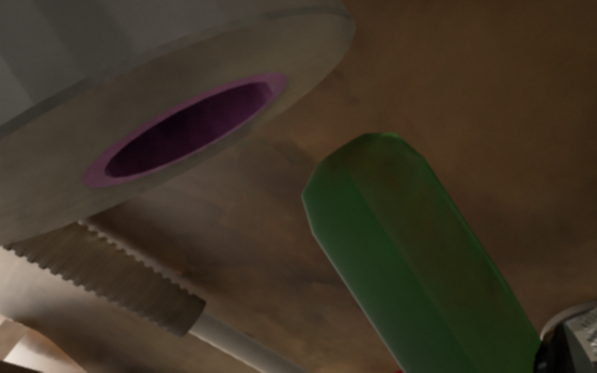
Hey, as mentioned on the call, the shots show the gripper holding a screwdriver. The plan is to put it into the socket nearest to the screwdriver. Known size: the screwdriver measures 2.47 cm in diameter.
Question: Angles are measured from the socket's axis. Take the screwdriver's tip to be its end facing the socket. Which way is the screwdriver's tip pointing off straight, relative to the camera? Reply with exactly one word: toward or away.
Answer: away

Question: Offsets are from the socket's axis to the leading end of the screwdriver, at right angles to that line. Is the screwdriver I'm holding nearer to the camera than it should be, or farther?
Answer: It's farther than it should be.

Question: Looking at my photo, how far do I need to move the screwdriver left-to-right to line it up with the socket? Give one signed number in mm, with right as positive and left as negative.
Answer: -17 mm

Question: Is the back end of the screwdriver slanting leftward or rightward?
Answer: It slants leftward.

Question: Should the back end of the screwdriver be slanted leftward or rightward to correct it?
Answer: It should be slanted rightward.
